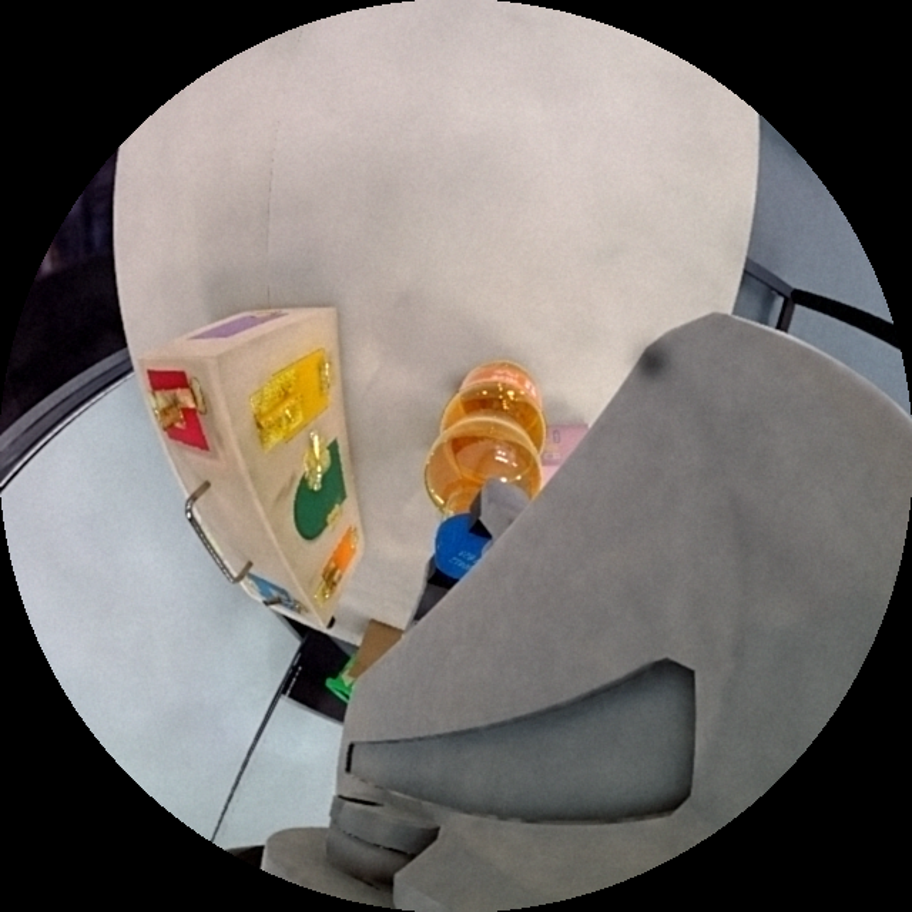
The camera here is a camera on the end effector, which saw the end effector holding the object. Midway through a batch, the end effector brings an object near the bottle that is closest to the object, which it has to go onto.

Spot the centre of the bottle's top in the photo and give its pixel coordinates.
[470, 526]

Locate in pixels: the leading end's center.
[469, 534]

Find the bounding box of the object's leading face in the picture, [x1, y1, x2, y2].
[435, 510, 503, 555]

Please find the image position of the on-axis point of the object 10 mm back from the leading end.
[470, 554]

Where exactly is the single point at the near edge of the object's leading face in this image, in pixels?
[475, 511]

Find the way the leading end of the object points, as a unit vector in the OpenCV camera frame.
[-0.01, -0.57, 0.82]

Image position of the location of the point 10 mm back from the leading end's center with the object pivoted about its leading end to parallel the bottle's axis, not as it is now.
[465, 553]

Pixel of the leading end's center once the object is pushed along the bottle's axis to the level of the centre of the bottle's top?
[471, 527]

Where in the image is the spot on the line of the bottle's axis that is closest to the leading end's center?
[469, 534]

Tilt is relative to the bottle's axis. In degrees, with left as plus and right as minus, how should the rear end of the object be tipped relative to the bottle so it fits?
+13°

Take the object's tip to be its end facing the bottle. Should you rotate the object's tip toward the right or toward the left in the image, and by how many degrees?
Toward the right, 13°

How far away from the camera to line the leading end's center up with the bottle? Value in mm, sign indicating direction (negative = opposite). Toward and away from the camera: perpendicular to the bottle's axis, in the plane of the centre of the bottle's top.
-0.1
